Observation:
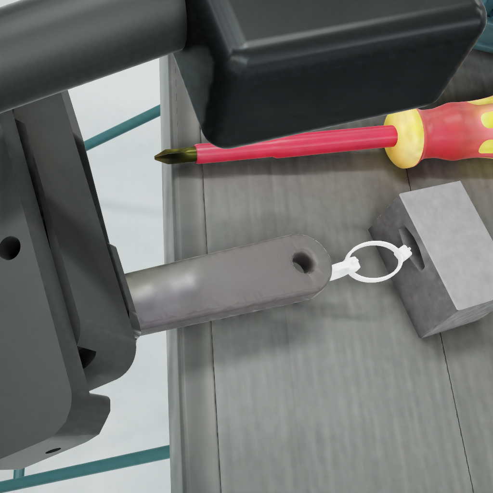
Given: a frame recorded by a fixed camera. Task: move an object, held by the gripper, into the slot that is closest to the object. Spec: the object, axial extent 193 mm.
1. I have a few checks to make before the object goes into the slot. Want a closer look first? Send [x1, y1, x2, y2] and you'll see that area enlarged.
[300, 160, 490, 350]
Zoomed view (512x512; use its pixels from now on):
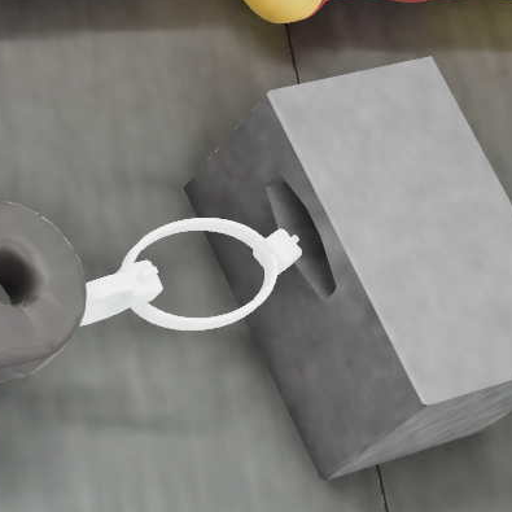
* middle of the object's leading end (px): (298, 248)
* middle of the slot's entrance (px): (300, 236)
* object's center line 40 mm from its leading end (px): (49, 309)
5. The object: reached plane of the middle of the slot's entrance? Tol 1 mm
yes
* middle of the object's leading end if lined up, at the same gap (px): (300, 236)
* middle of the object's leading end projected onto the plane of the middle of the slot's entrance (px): (298, 248)
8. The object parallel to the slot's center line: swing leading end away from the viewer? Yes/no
no
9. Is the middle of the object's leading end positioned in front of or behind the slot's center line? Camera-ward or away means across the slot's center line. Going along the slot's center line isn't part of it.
behind
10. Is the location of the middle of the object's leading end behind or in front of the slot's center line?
behind
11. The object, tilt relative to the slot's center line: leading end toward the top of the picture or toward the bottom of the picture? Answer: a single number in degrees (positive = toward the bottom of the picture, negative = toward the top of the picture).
0
